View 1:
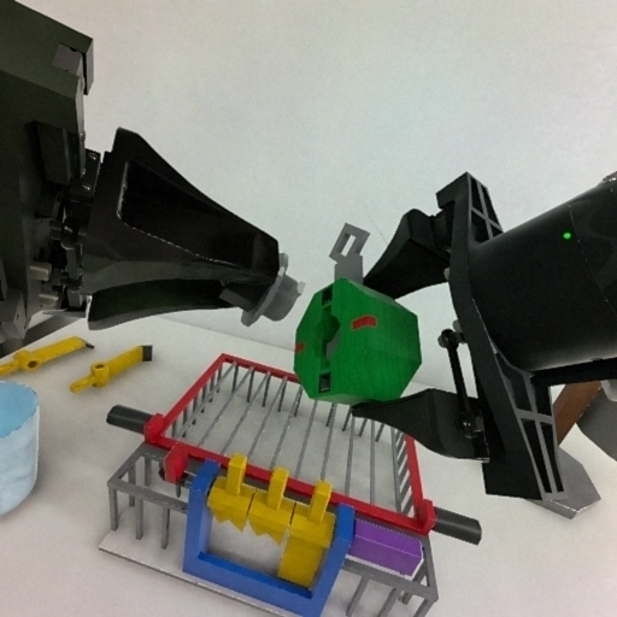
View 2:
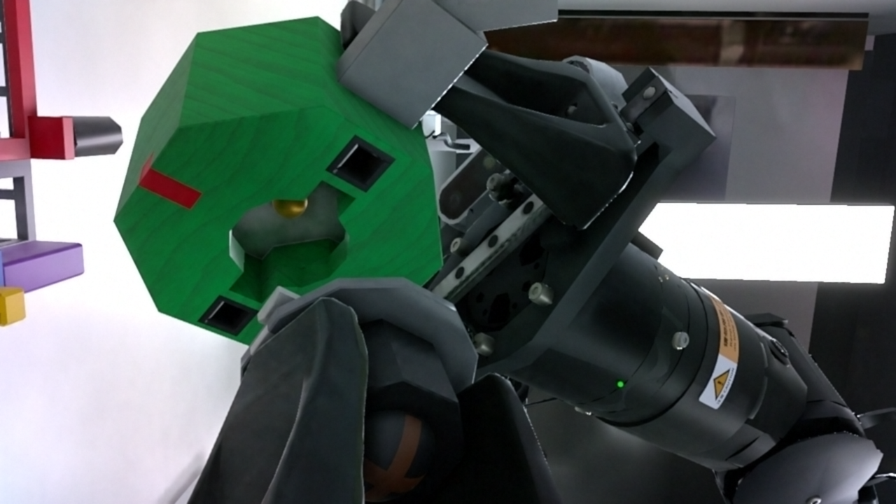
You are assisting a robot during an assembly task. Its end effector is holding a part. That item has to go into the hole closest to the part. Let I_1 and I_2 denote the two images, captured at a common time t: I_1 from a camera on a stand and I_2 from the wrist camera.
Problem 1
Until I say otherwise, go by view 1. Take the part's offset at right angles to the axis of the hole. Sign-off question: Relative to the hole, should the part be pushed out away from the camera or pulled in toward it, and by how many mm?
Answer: Out away from the camera, 2 mm

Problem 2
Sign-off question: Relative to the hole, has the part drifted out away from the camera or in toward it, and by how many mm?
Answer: In toward the camera, 2 mm

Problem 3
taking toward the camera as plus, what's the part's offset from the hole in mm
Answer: +2 mm

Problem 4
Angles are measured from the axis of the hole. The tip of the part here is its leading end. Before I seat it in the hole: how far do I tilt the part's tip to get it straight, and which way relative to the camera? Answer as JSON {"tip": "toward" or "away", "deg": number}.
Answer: {"tip": "away", "deg": 9}

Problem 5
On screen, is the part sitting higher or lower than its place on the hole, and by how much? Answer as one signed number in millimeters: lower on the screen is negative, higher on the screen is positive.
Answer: +11 mm

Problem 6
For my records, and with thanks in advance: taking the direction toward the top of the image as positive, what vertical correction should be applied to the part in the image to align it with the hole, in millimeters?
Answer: -11 mm

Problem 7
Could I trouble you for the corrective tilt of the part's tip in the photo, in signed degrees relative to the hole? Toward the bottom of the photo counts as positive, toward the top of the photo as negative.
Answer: -11°

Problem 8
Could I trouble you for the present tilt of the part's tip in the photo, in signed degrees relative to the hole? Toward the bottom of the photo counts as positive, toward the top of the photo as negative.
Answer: +11°

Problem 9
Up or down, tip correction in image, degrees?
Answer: Up 11°
